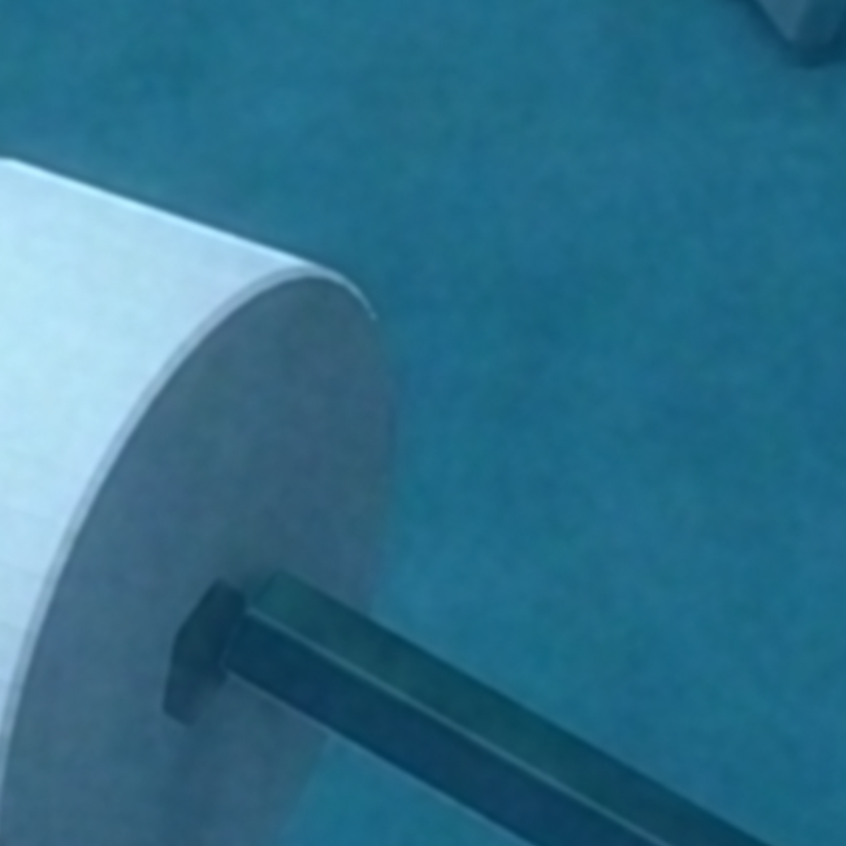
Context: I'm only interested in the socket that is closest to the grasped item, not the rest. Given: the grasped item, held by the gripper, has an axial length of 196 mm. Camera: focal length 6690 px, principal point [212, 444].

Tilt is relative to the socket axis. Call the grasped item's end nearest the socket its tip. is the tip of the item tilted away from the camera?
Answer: no
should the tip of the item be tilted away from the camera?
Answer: yes
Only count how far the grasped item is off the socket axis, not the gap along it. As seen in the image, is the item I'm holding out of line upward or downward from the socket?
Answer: upward
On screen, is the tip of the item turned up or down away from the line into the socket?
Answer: up
